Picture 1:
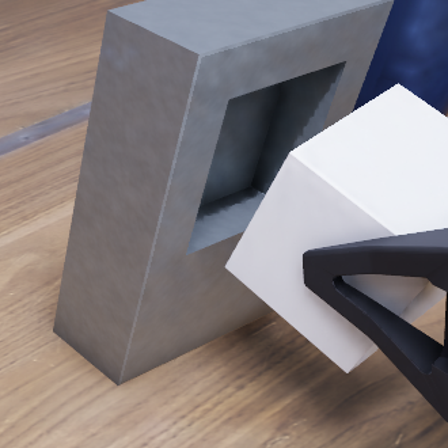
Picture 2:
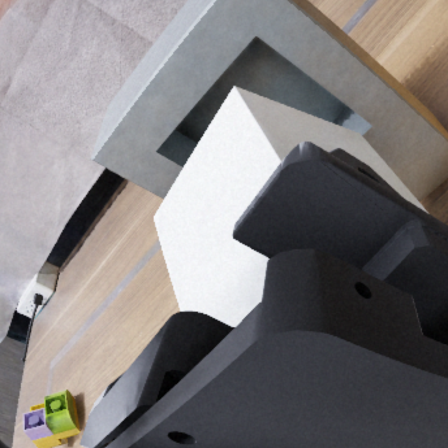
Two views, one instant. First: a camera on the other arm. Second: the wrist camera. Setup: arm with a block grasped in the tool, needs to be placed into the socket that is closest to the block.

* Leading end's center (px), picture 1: [307, 179]
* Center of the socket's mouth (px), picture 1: [264, 160]
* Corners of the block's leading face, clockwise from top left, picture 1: [289, 151], [398, 82], [321, 201], [224, 267]
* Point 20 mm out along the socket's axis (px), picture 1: [302, 181]
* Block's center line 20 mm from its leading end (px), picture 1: [347, 210]
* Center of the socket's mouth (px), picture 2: [266, 139]
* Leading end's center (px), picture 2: [260, 175]
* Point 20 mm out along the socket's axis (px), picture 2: [272, 167]
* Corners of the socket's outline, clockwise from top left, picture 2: [256, 35], [372, 125], [273, 216], [155, 151]
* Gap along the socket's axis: 23.6 mm
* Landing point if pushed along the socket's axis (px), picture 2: [254, 140]
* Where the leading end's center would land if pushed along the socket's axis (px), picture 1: [260, 154]
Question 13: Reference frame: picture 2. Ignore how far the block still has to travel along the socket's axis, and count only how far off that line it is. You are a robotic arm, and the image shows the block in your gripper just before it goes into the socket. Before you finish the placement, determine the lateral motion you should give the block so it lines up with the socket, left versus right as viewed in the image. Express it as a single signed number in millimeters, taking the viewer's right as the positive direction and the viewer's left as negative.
+5.3 mm
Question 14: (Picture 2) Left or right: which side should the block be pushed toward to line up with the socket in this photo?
right
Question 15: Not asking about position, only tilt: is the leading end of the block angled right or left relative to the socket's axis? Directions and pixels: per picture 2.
Left
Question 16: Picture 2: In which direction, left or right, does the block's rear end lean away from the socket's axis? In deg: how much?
14 degrees right
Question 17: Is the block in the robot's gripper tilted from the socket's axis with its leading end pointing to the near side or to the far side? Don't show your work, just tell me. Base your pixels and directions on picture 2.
Near side
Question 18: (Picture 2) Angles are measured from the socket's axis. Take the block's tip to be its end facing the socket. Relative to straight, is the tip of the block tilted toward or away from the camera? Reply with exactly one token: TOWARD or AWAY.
TOWARD
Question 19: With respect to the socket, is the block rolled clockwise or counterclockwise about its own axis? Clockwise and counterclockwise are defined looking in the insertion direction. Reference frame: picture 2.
Counterclockwise
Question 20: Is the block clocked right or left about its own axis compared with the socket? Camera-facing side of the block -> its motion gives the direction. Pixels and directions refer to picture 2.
Left
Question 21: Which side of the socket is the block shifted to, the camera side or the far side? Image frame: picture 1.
The camera side, 5.1 mm.
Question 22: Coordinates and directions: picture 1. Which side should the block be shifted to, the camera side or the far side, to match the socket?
The far side, 5.1 mm.
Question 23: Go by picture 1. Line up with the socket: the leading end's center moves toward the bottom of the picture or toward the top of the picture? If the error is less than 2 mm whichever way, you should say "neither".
neither
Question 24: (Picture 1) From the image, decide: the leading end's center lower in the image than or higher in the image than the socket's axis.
Higher
